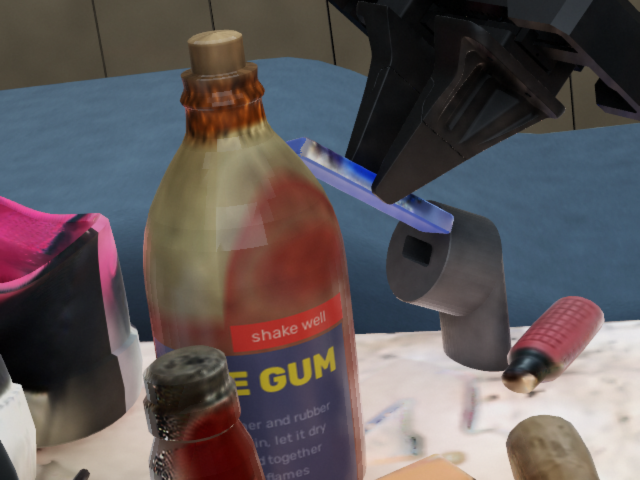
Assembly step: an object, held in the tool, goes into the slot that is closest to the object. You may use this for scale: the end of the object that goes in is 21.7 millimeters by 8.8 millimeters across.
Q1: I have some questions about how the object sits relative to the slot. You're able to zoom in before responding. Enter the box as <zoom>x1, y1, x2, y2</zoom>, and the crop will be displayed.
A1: <zoom>270, 100, 520, 350</zoom>
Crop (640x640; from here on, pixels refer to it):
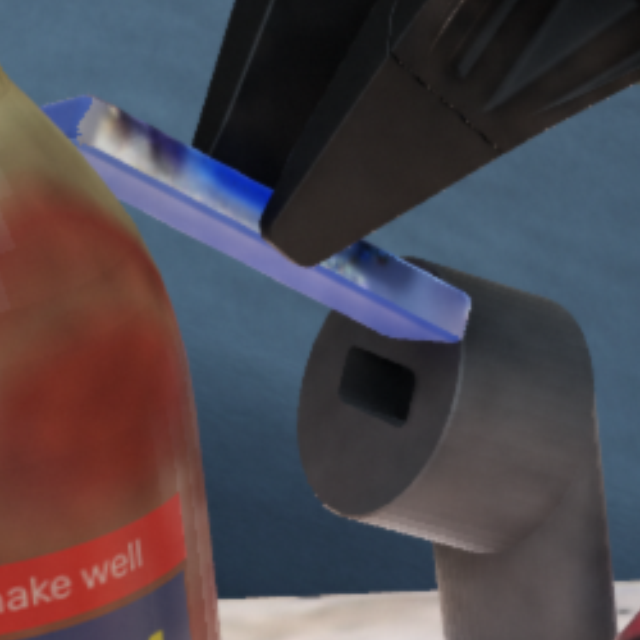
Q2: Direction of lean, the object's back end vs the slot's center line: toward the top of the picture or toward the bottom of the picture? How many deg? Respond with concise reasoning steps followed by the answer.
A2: Leading end at (433, 319)
50 mm back along its center line: (204, 199)
If it were straight, that would be at (185, 243)
The difference has a component of 47.5 px toward the top of the picture
At about 6.35 px/mm, that's 47.5 / 6.35 = 7.5 mm
Its back end leans asin(7.5 / 50) = 9° that way, so its leading end points toward the bottom of the picture
Final answer: 9° up
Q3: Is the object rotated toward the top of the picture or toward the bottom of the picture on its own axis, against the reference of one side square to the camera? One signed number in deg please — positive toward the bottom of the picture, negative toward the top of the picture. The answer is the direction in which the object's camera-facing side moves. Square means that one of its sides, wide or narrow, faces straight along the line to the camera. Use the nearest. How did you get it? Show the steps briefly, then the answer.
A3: Across its leading end, its midline runs from (425, 342) to (442, 295)
Square to the camera, that would run from (421, 341) to (445, 296)
So it's rolled about 14° toward the top of the picture
Final answer: -14
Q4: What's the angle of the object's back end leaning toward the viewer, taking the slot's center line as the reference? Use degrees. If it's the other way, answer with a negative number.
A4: 1
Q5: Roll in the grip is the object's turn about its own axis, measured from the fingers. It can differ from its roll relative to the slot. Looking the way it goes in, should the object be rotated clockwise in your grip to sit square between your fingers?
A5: Yes
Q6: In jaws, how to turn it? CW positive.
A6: +11°
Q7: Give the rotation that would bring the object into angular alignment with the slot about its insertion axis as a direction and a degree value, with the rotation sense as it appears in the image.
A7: clockwise 11 deg
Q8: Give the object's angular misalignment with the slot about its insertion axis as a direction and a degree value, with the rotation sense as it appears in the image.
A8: anticlockwise 11 deg
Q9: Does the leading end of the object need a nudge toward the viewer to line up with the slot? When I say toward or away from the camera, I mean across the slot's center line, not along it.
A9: no
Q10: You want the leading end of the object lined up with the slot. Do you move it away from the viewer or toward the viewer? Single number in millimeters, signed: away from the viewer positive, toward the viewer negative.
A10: 13.2
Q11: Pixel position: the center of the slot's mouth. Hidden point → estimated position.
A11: (376, 386)
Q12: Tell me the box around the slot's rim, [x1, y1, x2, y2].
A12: [338, 346, 415, 426]
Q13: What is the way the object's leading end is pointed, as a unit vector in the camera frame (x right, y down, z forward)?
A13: [0.76, 0.37, 0.53]
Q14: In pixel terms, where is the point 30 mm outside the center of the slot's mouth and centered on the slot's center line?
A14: (231, 343)
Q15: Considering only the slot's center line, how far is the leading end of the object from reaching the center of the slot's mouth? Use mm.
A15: 2.1 mm
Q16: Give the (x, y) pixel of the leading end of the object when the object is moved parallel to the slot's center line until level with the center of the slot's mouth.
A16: (443, 322)
